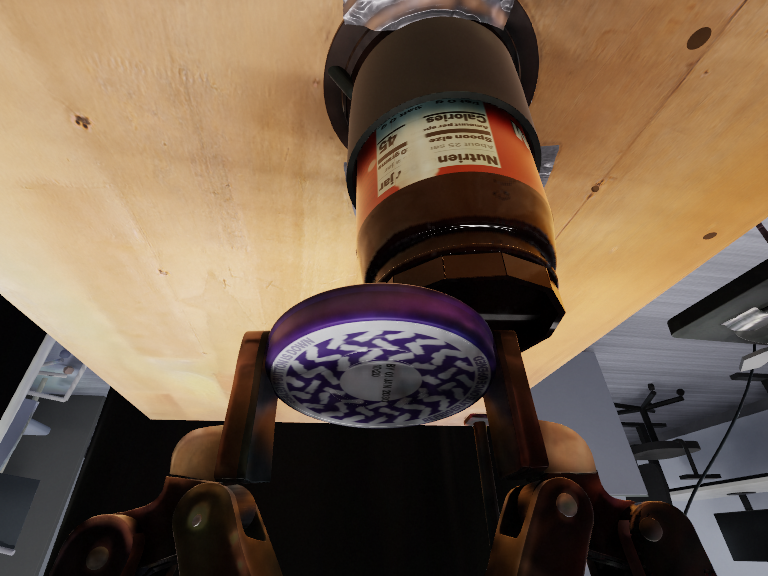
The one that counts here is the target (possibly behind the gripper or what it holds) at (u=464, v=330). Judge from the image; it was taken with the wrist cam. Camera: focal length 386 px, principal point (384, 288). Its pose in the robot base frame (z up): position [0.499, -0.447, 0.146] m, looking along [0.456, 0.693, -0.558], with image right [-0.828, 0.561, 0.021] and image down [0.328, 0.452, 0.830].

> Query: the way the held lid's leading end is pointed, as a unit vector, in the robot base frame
[0.07, 0.12, -0.99]
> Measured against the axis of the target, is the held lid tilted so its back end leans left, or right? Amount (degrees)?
0 degrees
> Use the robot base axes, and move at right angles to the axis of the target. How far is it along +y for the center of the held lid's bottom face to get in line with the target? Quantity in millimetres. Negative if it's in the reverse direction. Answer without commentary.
15.7
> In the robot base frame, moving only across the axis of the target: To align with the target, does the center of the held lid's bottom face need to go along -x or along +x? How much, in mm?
-x, 21.7 mm
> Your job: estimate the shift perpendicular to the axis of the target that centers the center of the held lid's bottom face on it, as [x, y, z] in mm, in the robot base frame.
[-21.7, 15.7, 0.0]
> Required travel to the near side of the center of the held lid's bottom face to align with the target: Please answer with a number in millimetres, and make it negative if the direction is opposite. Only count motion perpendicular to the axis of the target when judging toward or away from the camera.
-4.1
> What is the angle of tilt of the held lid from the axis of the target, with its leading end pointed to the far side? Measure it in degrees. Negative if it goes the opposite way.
8
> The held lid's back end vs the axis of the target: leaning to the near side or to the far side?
near side
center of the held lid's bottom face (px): (380, 356)
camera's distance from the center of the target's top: 12.7 cm
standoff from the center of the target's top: 8.8 mm
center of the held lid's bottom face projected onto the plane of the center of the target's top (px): (380, 330)
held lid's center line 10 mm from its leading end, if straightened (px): (381, 388)
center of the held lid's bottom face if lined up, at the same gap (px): (468, 355)
